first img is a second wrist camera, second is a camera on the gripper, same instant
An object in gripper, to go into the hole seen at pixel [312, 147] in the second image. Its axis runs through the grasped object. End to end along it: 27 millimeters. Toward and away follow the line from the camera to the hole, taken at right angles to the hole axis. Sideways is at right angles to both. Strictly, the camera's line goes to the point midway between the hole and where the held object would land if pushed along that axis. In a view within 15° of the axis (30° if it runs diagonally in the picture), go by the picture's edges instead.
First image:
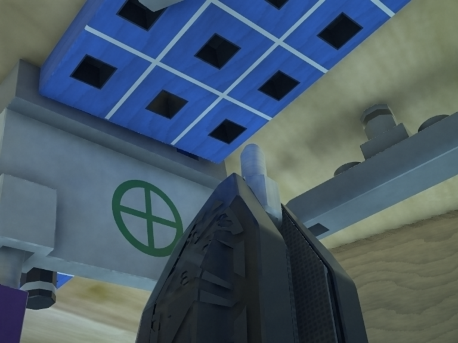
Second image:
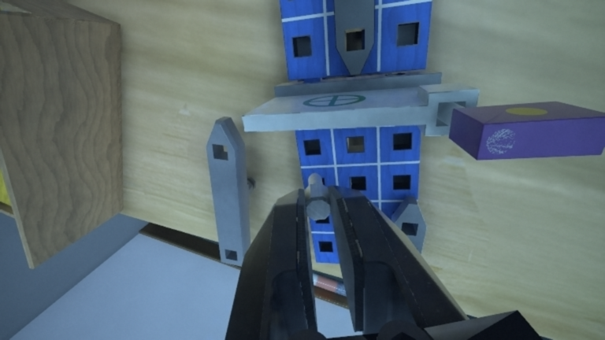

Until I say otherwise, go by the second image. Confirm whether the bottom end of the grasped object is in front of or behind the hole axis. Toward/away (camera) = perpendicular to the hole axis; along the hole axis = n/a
Behind

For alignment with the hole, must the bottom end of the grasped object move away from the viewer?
No
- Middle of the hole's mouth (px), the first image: [227, 131]
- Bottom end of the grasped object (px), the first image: [251, 148]
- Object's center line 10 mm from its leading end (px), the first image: [254, 174]
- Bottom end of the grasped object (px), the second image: [314, 176]
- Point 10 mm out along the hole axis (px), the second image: [308, 154]
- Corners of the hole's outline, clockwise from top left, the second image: [303, 140], [318, 139], [320, 154], [306, 155]
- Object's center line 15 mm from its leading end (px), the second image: [316, 193]
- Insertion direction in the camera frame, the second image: [0.21, -0.42, 0.88]
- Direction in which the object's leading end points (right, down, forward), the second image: [-0.01, -0.46, 0.89]
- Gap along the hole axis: 15 mm
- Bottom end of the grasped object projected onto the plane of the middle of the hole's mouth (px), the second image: [319, 164]
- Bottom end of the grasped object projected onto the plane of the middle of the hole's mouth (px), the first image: [242, 109]

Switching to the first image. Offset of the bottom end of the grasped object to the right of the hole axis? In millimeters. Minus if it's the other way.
+6

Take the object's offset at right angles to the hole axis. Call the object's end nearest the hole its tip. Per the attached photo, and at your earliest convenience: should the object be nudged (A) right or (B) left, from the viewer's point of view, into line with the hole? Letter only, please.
B
